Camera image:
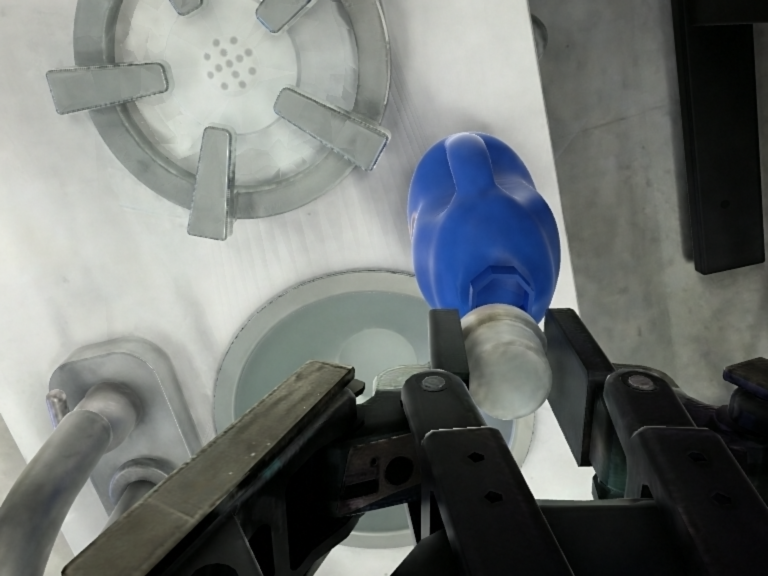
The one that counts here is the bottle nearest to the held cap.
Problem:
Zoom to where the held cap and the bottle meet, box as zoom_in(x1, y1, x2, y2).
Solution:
zoom_in(360, 230, 590, 460)
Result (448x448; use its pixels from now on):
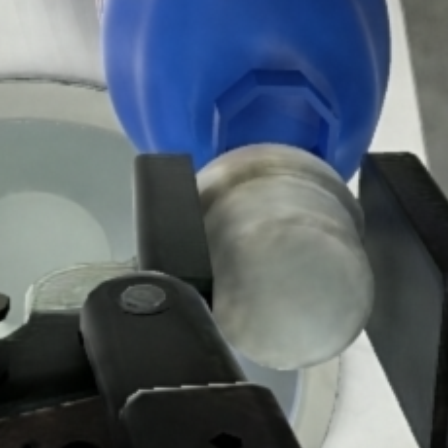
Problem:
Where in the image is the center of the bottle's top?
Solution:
[277, 142]
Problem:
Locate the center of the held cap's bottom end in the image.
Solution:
[264, 231]
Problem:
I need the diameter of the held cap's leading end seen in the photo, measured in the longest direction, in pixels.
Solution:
187 px
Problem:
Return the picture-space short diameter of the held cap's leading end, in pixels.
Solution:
175 px
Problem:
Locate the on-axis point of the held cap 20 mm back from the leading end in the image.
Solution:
[287, 284]
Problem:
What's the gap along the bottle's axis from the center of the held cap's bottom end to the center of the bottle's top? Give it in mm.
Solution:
31.2 mm
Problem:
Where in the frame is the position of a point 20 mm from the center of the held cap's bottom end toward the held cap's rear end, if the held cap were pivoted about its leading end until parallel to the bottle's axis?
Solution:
[285, 305]
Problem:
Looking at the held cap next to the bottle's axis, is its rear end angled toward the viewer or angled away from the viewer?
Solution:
Toward
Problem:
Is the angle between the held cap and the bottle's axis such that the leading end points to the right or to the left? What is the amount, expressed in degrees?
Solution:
Left, 3°
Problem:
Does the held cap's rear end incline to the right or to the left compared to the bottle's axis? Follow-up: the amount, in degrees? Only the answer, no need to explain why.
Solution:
Right, 3°
